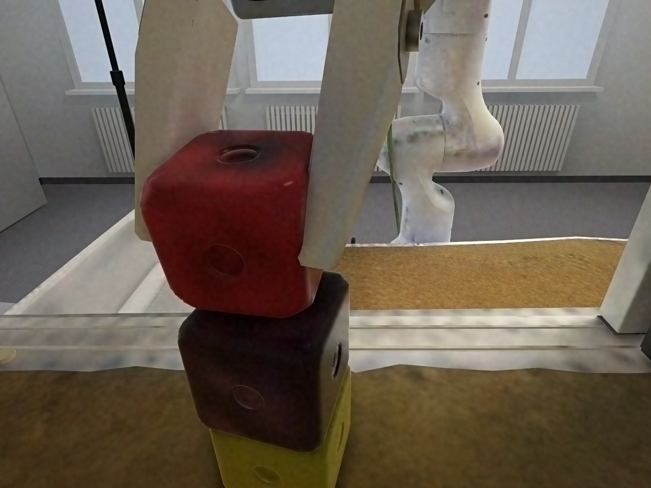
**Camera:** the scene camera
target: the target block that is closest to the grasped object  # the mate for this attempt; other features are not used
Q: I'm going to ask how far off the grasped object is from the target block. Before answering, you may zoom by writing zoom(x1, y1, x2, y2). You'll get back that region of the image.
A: zoom(100, 120, 400, 420)
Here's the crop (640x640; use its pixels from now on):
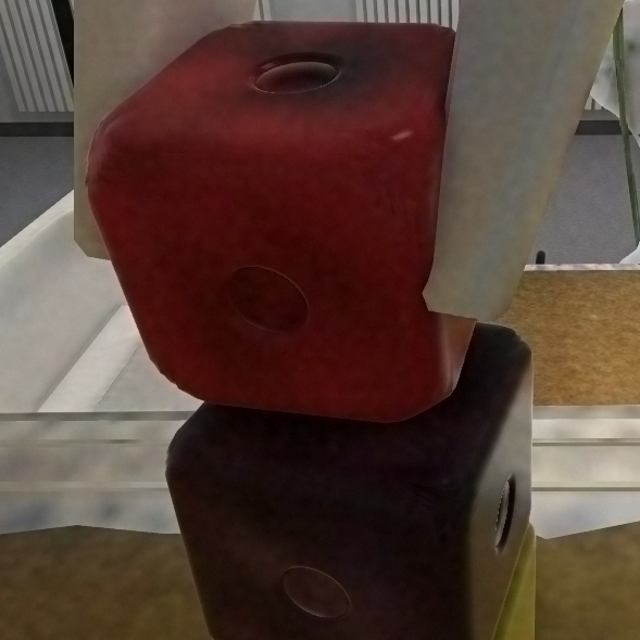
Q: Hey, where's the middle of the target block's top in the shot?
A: (363, 377)
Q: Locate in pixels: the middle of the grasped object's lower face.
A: (346, 325)
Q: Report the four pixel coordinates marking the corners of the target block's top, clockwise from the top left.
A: (300, 288), (530, 322), (454, 505), (157, 443)
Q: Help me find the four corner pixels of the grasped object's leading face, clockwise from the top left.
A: (274, 242), (498, 257), (443, 438), (161, 406)
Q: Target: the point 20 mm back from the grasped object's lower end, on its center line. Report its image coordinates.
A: (318, 184)
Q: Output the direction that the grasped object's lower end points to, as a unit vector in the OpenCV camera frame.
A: [0.05, 0.81, 0.59]
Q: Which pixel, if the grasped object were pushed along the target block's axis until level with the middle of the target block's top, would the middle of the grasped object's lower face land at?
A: (349, 353)
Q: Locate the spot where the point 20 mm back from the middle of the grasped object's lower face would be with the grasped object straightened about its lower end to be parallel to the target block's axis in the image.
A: (330, 174)
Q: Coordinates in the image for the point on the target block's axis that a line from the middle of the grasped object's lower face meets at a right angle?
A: (360, 347)
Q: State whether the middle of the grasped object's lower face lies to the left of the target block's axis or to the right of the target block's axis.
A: Left
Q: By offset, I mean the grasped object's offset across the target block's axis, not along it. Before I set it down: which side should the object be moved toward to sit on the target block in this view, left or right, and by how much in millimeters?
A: Right, 1 millimeter
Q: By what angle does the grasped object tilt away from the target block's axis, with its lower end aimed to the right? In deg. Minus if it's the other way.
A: 4
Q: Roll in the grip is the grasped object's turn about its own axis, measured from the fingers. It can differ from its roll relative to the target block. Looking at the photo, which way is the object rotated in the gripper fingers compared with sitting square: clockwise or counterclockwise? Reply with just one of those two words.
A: counterclockwise
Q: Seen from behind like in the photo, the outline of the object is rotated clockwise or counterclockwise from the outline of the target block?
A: counterclockwise
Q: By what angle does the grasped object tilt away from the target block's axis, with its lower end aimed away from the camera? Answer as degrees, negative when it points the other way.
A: 6
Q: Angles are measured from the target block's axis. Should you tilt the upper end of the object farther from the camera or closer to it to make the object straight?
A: farther
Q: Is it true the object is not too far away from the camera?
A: No
